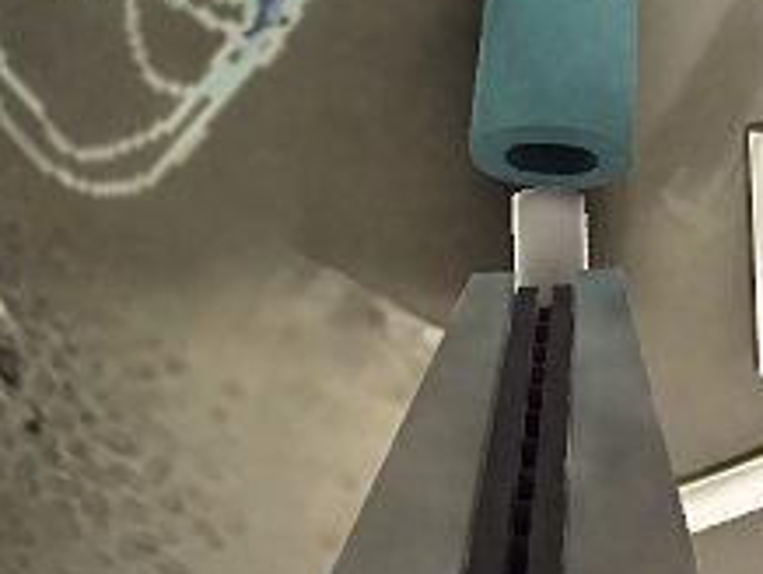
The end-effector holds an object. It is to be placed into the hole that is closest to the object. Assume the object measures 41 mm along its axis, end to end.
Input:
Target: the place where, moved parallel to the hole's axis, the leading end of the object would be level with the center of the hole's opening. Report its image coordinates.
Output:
(550, 164)

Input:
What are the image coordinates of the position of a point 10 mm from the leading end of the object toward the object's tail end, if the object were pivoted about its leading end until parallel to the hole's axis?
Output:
(542, 279)

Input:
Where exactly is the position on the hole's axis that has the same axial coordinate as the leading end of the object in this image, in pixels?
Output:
(549, 189)

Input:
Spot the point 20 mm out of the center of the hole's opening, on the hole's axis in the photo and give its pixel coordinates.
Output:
(539, 334)

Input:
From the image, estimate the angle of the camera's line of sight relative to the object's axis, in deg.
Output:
75 deg

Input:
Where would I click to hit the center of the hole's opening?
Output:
(551, 159)

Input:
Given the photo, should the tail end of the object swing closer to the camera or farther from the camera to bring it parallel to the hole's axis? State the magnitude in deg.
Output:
closer, 6 deg

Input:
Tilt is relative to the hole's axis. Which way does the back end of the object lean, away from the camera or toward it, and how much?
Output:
Away from the camera, 6 degrees.

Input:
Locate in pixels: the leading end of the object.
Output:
(548, 193)

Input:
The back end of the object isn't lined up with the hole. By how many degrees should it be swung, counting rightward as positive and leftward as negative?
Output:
-6°

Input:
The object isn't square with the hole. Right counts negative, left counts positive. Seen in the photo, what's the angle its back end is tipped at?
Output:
-6°

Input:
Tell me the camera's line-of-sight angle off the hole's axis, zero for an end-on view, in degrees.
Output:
67 deg

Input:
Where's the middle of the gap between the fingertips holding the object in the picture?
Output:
(551, 383)

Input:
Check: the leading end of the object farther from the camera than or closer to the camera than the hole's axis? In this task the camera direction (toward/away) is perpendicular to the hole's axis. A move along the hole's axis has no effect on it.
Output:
farther

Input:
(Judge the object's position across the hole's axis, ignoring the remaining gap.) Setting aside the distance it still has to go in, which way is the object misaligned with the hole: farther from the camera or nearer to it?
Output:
Farther
